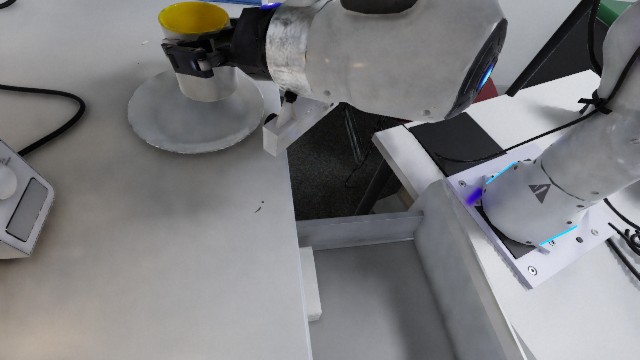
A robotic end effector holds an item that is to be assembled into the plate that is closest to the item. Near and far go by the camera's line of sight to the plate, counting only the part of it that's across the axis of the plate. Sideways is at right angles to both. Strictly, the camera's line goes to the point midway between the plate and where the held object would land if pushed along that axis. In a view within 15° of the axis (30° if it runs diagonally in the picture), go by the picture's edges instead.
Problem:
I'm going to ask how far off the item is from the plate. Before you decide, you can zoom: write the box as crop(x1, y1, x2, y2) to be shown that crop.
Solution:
crop(70, 0, 310, 240)
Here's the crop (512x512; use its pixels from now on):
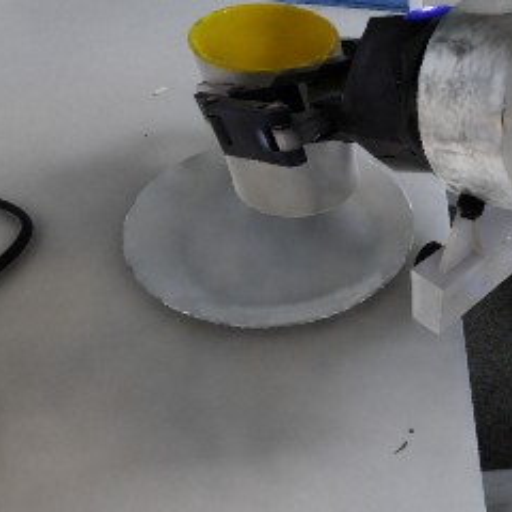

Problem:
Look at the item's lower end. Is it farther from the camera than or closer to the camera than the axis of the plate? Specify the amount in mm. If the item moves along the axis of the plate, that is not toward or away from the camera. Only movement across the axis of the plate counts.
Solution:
Farther, 20.0 mm

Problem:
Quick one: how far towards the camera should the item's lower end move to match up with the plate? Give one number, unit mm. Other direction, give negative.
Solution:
20.0

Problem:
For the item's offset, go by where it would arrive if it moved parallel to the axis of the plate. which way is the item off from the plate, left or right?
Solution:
right

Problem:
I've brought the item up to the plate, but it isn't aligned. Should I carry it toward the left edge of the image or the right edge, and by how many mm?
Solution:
The left edge, 20.1 mm

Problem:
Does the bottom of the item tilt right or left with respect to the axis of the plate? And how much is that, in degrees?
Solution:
Right, 1°

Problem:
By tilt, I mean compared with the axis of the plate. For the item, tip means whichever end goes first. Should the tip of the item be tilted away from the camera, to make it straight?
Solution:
Yes

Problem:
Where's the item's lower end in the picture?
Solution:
(298, 179)

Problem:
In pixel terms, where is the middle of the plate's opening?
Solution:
(276, 220)

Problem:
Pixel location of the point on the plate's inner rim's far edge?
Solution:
(259, 141)

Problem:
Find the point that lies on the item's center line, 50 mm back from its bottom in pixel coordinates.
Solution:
(283, 111)

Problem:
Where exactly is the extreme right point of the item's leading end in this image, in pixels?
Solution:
(358, 172)

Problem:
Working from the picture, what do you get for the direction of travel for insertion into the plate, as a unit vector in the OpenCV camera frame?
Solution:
[-0.14, 0.56, 0.82]

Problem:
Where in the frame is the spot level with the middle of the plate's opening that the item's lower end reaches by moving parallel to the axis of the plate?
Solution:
(302, 198)
